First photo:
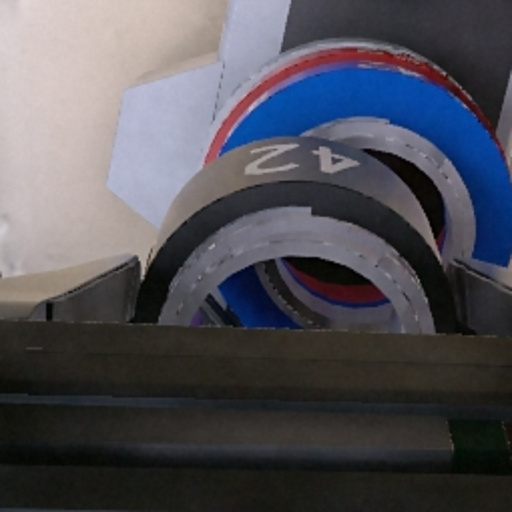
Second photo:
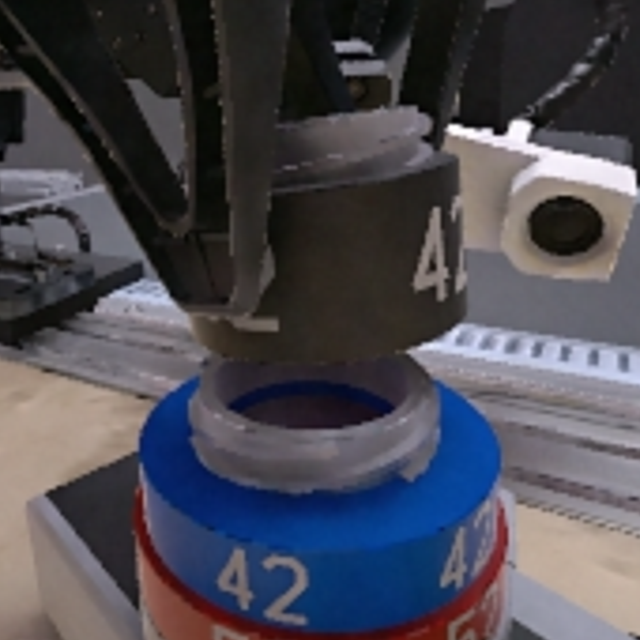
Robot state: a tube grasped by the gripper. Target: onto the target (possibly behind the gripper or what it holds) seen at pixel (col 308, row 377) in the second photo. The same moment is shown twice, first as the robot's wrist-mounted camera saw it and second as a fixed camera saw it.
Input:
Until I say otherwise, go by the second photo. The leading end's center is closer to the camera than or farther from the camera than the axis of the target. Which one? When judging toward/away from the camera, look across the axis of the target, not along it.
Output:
Farther
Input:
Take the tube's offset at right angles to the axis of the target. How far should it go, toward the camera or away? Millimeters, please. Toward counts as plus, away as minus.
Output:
+12 mm
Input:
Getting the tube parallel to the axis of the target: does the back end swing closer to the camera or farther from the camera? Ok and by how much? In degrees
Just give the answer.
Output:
Closer, 2.1°
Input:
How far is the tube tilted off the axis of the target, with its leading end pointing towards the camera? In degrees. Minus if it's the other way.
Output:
2.1
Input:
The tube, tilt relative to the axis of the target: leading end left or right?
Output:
Right
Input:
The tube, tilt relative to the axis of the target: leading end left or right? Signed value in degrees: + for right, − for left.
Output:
4.7
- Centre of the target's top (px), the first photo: (362, 238)
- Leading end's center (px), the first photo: (296, 271)
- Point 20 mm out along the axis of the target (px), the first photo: (368, 270)
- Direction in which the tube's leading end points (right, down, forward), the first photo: [-0.06, -0.29, 0.95]
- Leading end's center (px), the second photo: (323, 311)
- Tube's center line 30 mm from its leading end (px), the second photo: (305, 150)
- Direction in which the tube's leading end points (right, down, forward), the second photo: [0.14, 0.97, 0.20]
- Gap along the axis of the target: 7 mm
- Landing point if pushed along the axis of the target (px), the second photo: (324, 347)
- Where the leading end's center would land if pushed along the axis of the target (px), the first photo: (296, 260)
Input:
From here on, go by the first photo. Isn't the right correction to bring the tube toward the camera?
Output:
Yes
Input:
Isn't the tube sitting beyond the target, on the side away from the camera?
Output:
Yes
